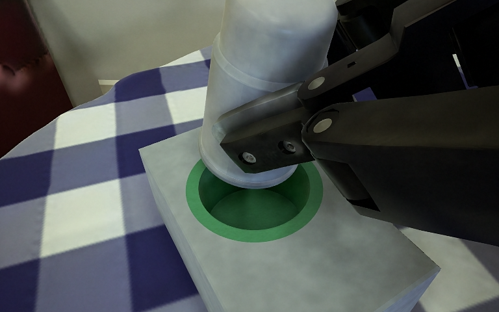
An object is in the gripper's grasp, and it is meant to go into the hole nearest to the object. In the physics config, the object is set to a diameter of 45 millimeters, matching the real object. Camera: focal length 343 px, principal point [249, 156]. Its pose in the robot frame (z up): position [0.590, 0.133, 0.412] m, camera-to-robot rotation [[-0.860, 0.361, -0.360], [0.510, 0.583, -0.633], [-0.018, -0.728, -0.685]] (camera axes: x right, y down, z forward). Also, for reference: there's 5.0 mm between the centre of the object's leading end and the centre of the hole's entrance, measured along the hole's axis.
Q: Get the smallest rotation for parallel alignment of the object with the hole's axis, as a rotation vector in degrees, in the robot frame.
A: [12, 4, 0]
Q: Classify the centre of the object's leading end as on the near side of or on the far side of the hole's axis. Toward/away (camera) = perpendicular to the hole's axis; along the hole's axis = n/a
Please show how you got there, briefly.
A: Bottom at [249, 146], hole at [254, 183]
Gap along the axis ≈ 5.0 mm
Pushed straight in, it lands at [249, 154]
Its miss has a component of 29.0 px to the far side
Scale that way ≈ 1.66 px/mm
Offset = 29.0 / 1.66 = 17.5 mm
Final answer: Far side
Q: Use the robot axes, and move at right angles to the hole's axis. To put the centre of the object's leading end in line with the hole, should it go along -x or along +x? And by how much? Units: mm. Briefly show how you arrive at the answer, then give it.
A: Move right ≈ 1.6 mm, along [-0.86, 0.50, 0.00]
Move to the far side ≈ -17.5 mm, along [-0.50, -0.86, 0.00]
x: 1.6 × -0.86 + -17.5 × -0.5 = 7.4 mm
Final answer: 7.4 mm +x
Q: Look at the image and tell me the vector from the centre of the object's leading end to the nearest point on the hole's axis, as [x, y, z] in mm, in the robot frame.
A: [7.4, 15.9, 0.0]
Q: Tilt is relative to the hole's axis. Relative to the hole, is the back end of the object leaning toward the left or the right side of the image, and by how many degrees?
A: Toward the right side, 10 degrees
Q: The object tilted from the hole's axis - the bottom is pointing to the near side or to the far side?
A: Far side
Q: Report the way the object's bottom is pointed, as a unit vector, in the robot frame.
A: [0.07, -0.20, -0.98]
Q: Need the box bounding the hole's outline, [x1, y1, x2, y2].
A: [198, 146, 310, 230]
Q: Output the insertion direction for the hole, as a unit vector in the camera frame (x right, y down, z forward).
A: [0.02, 0.73, 0.69]
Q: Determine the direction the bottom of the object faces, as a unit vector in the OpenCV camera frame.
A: [-0.15, 0.62, 0.77]
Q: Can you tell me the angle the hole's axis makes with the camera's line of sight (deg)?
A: 42
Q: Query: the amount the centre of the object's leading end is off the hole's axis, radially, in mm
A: 17.6
